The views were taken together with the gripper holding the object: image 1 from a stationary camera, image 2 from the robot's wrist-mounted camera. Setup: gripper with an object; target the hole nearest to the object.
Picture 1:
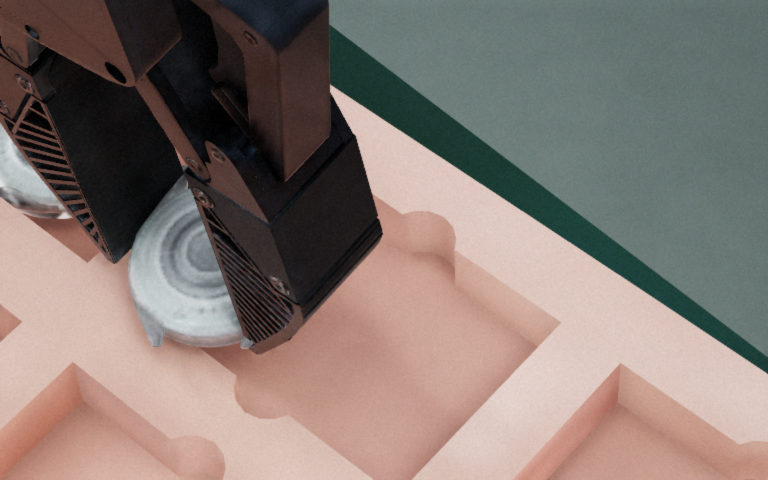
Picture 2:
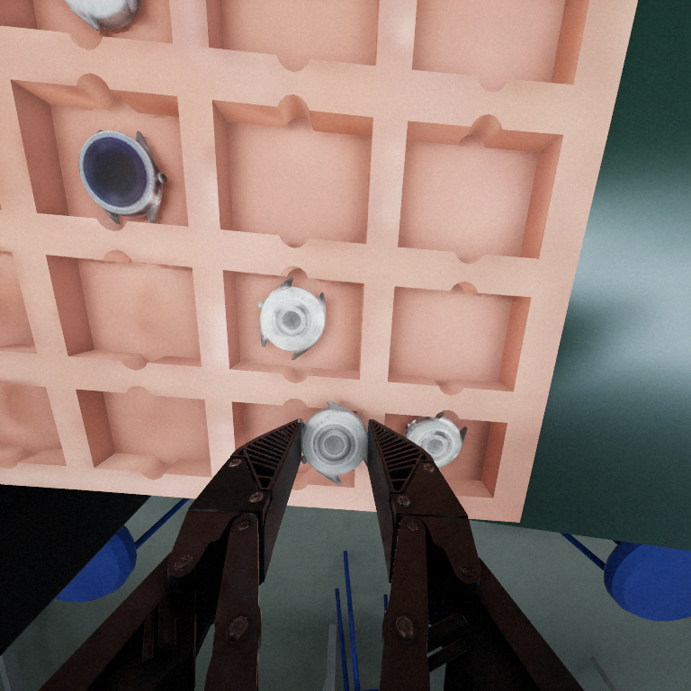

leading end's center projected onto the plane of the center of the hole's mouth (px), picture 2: (335, 430)
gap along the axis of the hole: 8.0 mm
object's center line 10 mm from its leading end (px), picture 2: (334, 444)
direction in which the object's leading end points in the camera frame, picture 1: [0.16, 0.50, 0.85]
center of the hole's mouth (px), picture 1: (347, 311)

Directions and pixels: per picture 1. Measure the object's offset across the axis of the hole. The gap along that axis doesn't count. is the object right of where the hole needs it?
no

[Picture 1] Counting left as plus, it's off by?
28.0 mm
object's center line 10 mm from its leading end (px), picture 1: (212, 250)
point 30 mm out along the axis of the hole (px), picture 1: (339, 232)

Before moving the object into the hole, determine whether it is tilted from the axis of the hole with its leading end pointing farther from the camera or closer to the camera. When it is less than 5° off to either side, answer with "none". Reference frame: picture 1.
farther

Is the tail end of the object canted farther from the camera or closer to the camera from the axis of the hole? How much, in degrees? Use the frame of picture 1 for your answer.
closer, 7°
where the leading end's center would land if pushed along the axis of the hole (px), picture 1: (225, 292)
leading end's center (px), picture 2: (335, 437)
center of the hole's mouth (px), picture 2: (296, 446)
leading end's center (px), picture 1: (221, 271)

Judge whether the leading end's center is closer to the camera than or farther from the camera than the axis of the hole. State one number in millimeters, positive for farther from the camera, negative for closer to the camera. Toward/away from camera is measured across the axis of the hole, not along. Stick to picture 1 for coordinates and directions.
10.9

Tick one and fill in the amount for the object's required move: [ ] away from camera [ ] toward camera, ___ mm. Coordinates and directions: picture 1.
Toward camera, 10.9 mm

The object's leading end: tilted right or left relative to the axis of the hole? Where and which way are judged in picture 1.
right
